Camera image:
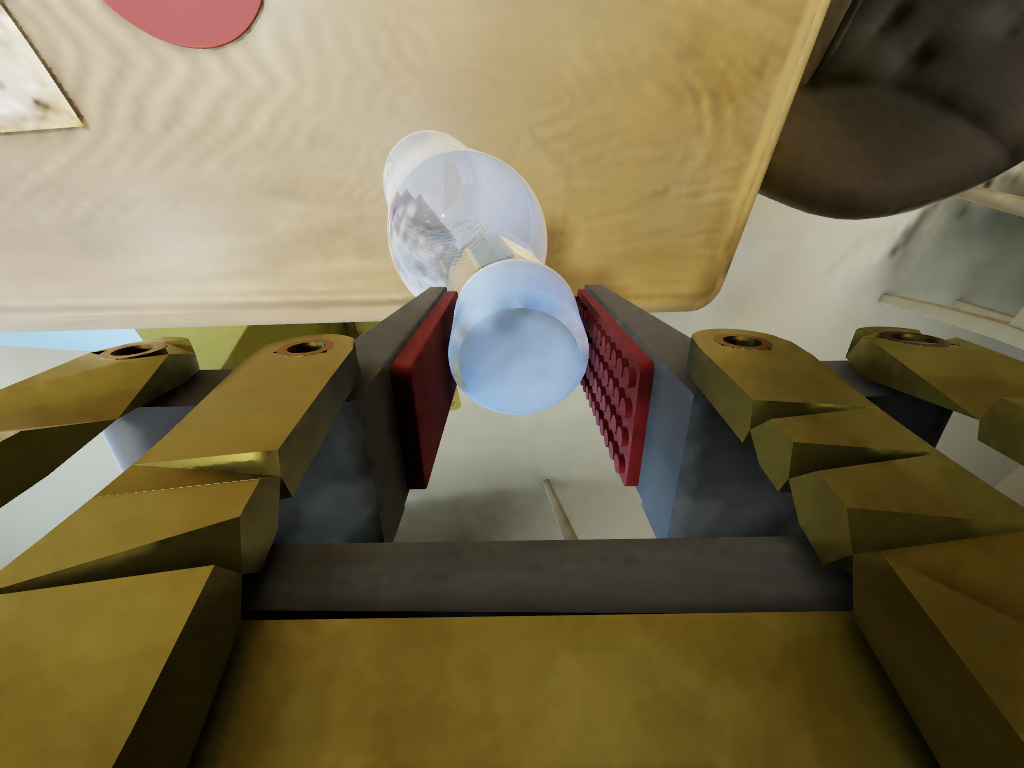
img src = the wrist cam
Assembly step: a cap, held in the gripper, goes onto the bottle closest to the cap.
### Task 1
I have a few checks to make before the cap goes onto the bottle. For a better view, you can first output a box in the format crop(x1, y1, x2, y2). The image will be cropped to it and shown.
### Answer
crop(430, 220, 610, 400)
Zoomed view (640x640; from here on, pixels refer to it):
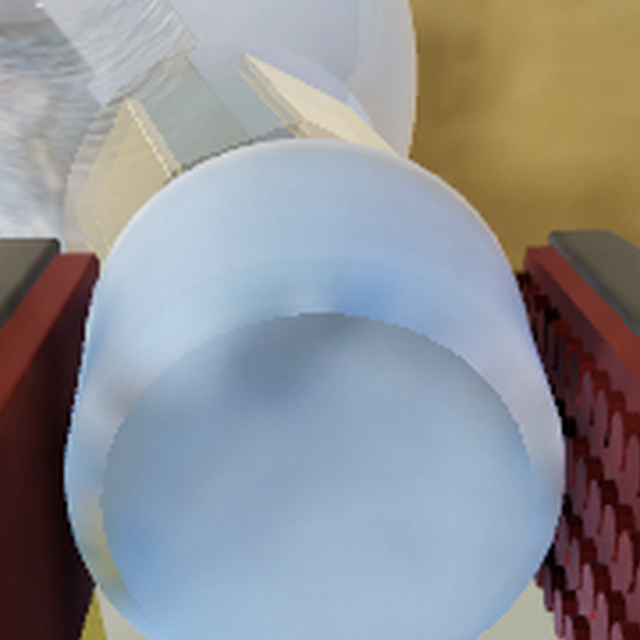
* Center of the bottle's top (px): (285, 296)
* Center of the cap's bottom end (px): (305, 348)
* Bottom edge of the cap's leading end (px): (304, 529)
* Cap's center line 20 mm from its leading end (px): (315, 490)
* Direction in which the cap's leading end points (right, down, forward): [-0.02, -0.58, 0.81]
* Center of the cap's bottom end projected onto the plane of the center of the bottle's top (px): (286, 318)
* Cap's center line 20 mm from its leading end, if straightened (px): (388, 482)

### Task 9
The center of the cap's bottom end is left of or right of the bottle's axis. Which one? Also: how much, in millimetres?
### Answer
0 mm

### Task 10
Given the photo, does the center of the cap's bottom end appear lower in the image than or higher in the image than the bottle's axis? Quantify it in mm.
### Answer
Lower, 2 mm

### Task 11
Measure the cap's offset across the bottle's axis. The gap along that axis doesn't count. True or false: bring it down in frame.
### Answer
False

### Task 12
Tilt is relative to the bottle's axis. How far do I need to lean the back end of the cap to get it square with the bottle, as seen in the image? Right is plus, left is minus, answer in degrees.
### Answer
13°
